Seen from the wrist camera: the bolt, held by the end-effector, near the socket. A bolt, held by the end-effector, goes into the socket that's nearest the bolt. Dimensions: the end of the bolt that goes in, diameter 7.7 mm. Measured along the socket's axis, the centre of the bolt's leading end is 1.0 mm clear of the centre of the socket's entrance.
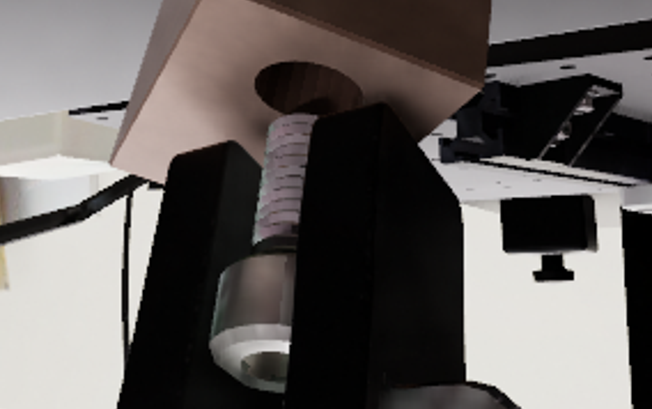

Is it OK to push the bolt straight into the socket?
Not yet. Tilt the bolt's rear end 4.1° left and 6.7° away from the camera, pivoting on its leading end. Move the bolt 7 mm towards the camera. Then slide it straight in.
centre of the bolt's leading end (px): [304, 136]
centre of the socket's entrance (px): [309, 93]
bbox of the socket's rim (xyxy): [254, 60, 364, 123]
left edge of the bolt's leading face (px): [267, 131]
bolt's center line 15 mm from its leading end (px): [289, 266]
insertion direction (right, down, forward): [0.16, -0.81, 0.57]
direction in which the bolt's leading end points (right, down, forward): [0.07, -0.75, 0.66]
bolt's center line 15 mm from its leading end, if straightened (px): [277, 272]
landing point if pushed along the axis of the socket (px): [306, 127]
